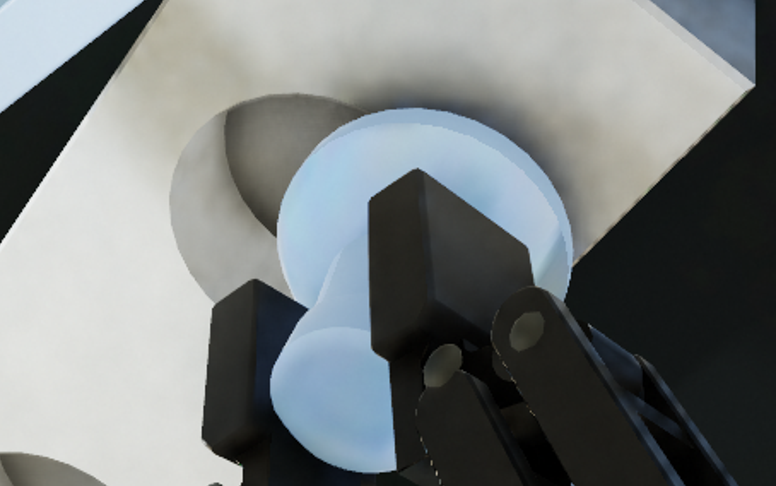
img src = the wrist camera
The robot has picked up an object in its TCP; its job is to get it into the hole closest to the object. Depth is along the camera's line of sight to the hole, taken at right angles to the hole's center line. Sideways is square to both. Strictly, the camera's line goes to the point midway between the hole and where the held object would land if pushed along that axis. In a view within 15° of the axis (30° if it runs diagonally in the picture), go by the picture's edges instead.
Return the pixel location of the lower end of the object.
(427, 242)
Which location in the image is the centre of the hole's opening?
(313, 231)
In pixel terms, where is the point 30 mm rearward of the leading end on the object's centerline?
(360, 390)
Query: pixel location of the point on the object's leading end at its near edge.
(487, 126)
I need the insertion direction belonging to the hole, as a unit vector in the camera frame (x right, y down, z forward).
[0.18, -0.46, 0.87]
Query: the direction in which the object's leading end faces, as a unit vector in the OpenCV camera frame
[0.20, -0.44, 0.87]
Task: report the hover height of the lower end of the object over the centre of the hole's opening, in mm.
1 mm
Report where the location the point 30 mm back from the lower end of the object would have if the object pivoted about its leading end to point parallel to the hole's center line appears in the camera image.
(364, 395)
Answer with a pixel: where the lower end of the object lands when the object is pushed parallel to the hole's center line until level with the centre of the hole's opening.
(428, 238)
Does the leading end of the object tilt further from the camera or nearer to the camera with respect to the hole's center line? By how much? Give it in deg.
further, 1°
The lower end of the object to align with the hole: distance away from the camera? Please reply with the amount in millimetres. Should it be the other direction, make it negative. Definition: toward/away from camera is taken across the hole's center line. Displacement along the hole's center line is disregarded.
6
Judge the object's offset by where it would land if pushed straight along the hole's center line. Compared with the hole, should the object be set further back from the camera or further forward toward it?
Further back
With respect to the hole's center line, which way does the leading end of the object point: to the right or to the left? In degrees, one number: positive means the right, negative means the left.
1
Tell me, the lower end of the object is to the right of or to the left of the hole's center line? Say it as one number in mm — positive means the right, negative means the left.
13
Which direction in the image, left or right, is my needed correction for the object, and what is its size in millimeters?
Left, 13 mm
